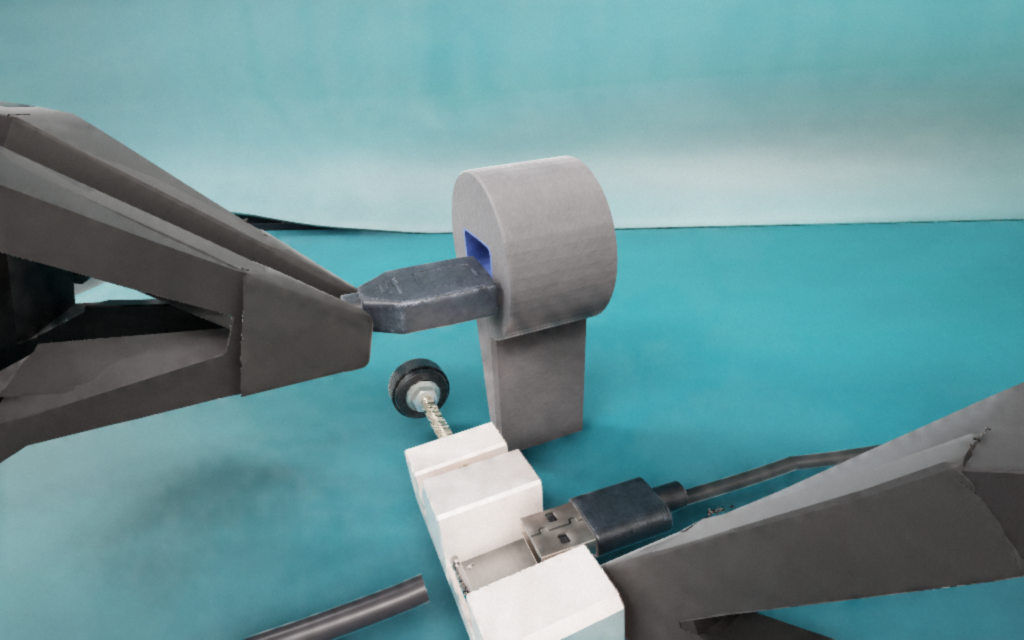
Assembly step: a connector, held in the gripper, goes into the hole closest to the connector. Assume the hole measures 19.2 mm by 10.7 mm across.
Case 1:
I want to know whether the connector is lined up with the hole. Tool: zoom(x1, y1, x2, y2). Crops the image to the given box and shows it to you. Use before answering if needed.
zoom(310, 150, 560, 400)
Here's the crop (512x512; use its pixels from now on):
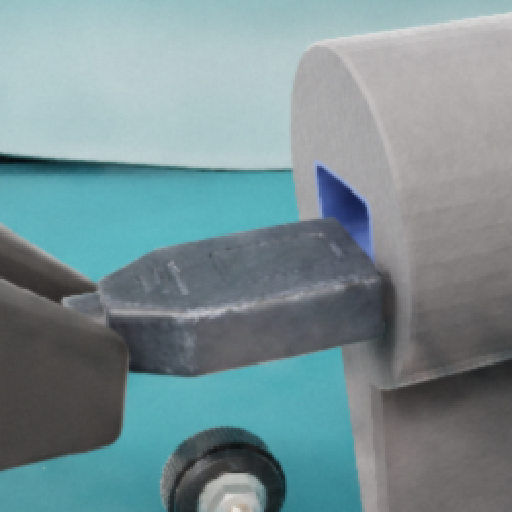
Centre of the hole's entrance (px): [343, 221]
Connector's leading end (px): [360, 274]
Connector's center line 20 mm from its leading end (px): [198, 306]
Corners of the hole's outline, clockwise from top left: [316, 161], [366, 202], [374, 285], [324, 237]
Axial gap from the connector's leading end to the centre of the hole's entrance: 2 mm
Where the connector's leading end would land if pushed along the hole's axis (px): [372, 272]
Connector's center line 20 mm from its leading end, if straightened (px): [199, 310]

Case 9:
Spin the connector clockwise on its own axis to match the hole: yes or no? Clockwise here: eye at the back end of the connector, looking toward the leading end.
No

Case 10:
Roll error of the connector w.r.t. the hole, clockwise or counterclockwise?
Clockwise

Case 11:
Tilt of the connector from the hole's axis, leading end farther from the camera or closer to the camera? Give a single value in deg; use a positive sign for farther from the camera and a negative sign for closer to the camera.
1

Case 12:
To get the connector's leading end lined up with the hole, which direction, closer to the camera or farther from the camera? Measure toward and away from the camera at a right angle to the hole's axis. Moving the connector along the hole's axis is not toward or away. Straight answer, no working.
Farther

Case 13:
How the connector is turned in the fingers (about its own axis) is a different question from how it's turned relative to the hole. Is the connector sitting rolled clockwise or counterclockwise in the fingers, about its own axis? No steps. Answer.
Clockwise

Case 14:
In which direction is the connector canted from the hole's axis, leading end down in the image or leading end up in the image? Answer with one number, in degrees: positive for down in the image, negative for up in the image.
1
